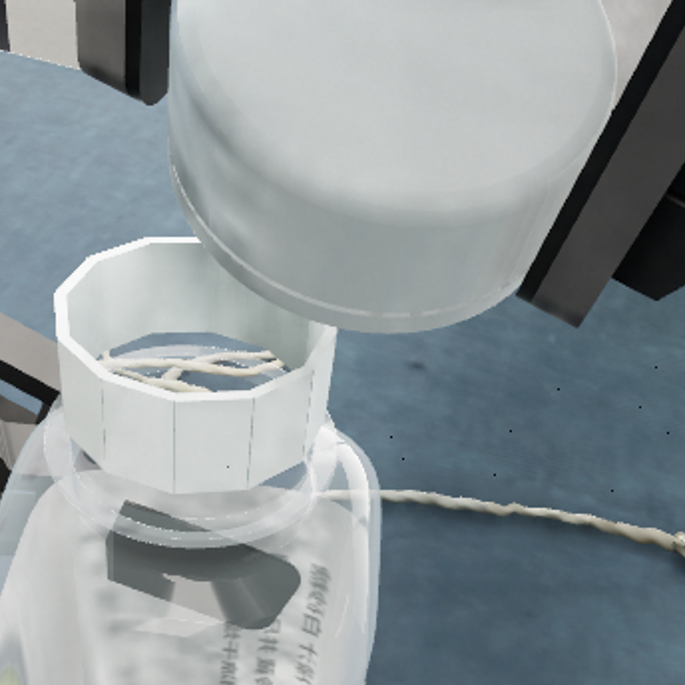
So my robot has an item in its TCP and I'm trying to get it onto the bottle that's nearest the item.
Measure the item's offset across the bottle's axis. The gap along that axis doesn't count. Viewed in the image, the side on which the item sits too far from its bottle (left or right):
Right

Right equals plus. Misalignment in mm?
18 mm

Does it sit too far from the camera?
No.

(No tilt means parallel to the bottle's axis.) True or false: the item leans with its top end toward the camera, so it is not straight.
True

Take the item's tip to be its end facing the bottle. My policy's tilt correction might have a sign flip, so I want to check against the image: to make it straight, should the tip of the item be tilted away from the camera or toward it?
The tip should be tilted toward the camera.
